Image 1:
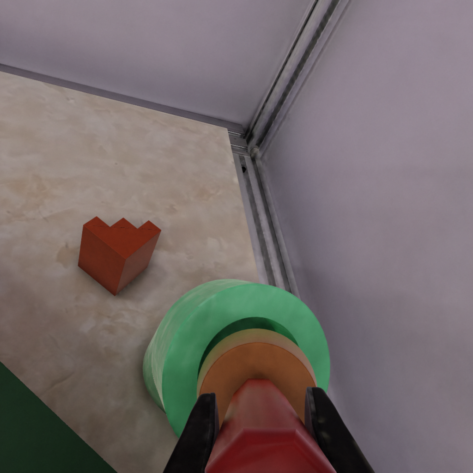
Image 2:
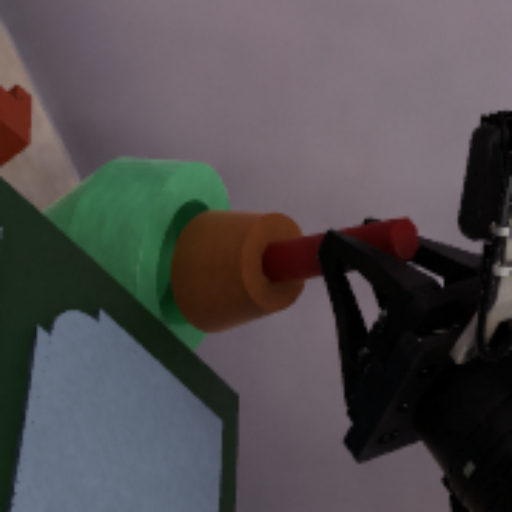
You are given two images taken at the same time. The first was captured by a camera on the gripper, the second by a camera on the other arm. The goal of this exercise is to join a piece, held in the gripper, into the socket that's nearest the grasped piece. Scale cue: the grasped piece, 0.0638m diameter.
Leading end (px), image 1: x=256, y=390
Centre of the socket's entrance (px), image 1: x=253, y=374
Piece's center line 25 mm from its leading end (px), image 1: x=257, y=396
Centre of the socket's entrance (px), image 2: x=187, y=263
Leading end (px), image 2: x=215, y=271
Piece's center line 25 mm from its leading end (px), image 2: x=244, y=267
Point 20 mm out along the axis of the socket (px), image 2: x=218, y=266
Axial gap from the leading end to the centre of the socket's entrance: 22.6 mm
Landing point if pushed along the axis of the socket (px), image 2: x=181, y=267
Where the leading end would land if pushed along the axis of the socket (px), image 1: x=242, y=377
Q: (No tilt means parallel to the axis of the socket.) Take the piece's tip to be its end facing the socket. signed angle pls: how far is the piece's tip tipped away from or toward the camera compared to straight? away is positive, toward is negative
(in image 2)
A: +24°
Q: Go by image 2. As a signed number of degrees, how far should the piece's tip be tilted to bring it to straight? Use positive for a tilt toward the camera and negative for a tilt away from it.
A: +24°
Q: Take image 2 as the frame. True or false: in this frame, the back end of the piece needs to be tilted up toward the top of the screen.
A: False
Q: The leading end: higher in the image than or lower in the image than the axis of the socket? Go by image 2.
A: Lower
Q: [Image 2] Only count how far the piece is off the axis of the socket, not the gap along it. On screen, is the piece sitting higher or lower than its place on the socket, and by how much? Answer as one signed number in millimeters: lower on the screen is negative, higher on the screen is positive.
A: -2.5 mm
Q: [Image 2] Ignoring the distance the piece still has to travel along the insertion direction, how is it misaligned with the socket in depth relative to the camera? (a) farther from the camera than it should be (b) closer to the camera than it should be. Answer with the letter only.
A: b
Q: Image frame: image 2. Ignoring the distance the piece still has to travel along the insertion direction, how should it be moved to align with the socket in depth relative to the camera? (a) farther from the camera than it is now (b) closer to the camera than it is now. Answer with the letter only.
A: a
